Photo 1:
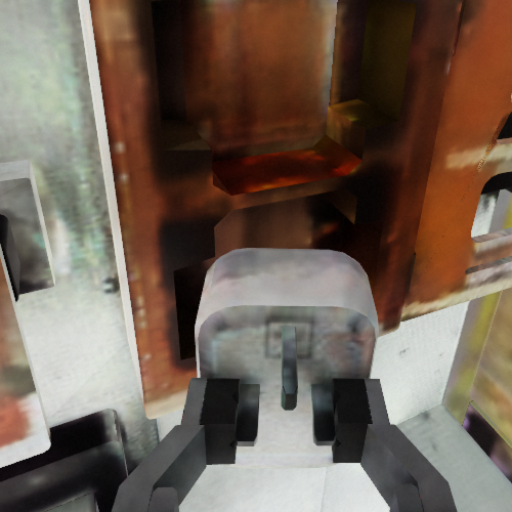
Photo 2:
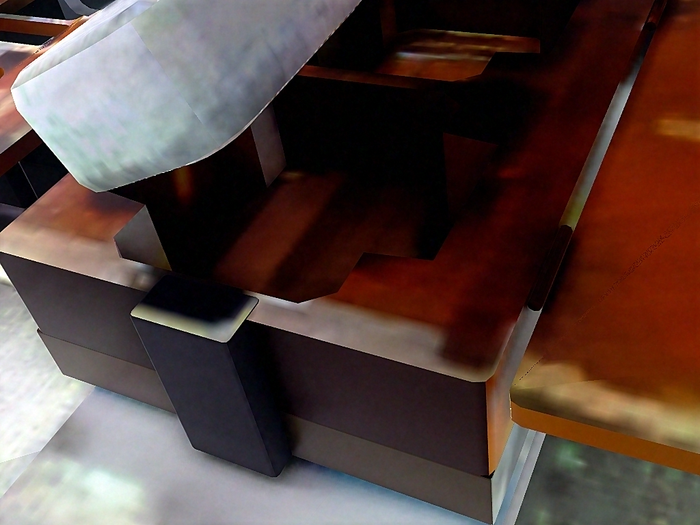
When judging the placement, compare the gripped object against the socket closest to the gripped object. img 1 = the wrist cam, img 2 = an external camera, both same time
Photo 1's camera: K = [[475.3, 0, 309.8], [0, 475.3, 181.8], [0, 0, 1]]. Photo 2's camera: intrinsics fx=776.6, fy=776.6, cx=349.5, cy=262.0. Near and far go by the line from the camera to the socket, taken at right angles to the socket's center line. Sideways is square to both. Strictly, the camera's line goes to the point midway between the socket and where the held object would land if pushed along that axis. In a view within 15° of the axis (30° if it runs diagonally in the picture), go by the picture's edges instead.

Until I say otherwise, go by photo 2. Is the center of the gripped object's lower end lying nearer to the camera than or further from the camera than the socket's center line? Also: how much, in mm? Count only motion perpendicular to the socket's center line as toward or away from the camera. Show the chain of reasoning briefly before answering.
Photo 2: leading end at (238,89), socket at (296,167)
Photo 1: leading end at (284,329), socket at (287,286)
Let g be the gap along the axis, d the offset away from photo 2's camera, and s the offset to the right in photo 2
s ≈ -9.2 mm
In photo 2 it looks 21.0 mm out along the axis: 0.83 g + 0.56 d + 0.02 s = 21.0
In photo 1 it looks 12.2 mm out along the axis: 0.72 g - 0.69 d - 0.11 s = 12.2
Solving: g = 21.4 mm, d = 6.1 mm
So: Further, 6.1 mm
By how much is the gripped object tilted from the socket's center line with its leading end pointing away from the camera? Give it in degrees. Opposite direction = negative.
-15
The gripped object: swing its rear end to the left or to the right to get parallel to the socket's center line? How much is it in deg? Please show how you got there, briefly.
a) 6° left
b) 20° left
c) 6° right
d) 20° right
Leading end at (238,89)
20 mm back along its center line: (189,16)
If it were straight, that would be at (217,11)
The difference has a component of 29.9 px to the left
At about 4.43 px/mm, that's 29.9 / 4.43 = 6.7 mm
Its rear end leans asin(6.7 / 20) = 20° that way, so its leading end points to the right
So: d
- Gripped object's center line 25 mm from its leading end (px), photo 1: (284,385)
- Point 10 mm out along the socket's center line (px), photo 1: (297,301)
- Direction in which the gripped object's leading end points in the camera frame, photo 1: [-0.05, -0.47, 0.88]
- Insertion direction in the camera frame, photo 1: [-0.46, -0.42, 0.78]
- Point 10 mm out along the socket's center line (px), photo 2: (288,133)
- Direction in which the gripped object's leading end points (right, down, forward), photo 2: [0.50, 0.74, 0.45]
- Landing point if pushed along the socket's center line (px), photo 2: (258,162)
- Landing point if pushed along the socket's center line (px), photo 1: (262,294)
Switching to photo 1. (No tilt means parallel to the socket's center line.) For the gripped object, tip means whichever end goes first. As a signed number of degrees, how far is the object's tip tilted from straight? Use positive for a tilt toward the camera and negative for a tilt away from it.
-11°
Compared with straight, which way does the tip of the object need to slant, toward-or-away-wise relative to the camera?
Toward the camera
